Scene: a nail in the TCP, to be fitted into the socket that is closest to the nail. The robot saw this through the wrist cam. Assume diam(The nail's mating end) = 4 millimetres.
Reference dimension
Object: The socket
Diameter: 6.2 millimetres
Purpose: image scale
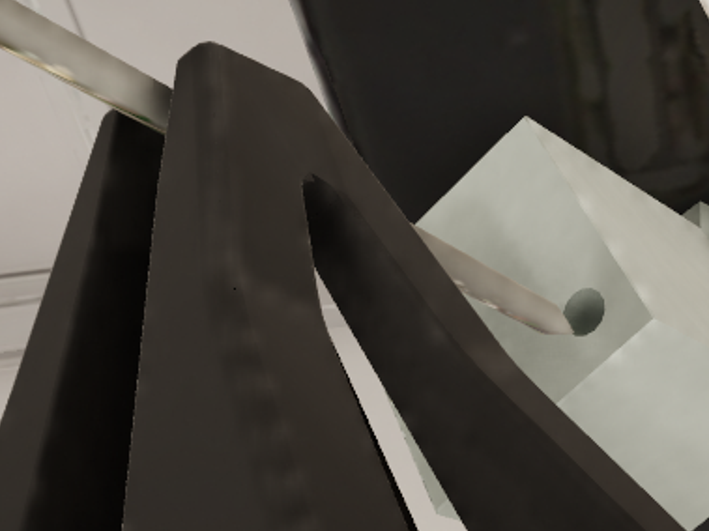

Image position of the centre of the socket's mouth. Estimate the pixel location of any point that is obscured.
[583, 312]
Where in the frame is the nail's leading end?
[571, 331]
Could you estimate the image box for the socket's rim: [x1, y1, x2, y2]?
[563, 288, 604, 336]
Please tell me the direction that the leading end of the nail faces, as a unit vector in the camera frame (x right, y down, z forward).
[0.66, 0.39, 0.64]
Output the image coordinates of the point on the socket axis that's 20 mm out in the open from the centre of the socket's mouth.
[480, 260]
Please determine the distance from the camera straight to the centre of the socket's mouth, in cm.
15.8 cm
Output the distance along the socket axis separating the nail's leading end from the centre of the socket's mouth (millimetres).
3.8 mm
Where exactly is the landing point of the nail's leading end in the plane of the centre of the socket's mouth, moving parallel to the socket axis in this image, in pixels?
[589, 340]
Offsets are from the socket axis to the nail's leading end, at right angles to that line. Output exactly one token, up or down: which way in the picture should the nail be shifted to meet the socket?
up
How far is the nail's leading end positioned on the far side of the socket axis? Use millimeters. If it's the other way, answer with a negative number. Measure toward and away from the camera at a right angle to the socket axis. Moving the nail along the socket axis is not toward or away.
-2.7
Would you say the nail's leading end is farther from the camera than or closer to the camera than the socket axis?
closer
